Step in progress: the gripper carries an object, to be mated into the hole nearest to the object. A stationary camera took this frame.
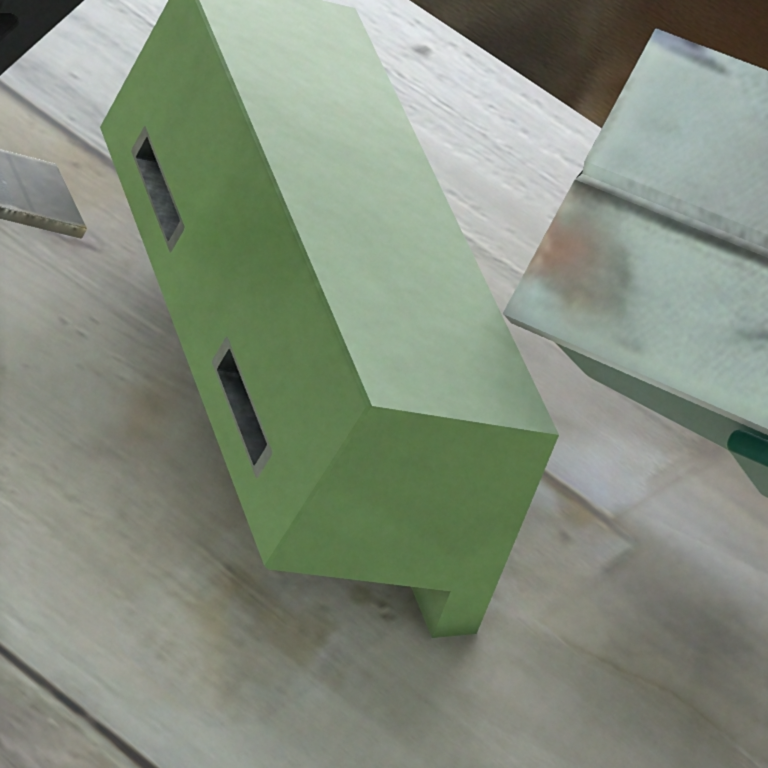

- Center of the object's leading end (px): (69, 201)
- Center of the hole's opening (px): (157, 188)
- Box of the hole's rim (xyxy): [135, 135, 180, 242]
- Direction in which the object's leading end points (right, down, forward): [0.81, 0.19, 0.55]
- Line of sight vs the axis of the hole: 63°
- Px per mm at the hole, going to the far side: 2.0
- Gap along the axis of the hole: 15.9 mm
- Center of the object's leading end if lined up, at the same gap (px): (97, 176)
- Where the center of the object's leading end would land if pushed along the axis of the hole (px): (128, 212)
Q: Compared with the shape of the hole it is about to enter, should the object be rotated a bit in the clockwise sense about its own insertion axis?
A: Yes
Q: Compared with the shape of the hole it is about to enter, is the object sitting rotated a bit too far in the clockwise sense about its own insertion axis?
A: No
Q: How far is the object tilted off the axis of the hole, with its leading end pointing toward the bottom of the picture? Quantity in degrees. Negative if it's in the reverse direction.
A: 3
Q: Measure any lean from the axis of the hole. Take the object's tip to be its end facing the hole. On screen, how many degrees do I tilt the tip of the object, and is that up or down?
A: 3°, up
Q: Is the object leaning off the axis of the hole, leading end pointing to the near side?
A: No
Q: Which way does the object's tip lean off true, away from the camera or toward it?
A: Away
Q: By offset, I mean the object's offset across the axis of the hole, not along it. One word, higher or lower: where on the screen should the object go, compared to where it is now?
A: higher
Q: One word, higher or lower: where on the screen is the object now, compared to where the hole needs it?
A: lower
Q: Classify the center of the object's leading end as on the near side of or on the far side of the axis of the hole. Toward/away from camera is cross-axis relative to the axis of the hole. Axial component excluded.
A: Far side
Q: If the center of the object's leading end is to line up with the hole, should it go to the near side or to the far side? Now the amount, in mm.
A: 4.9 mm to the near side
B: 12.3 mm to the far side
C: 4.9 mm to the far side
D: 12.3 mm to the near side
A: D
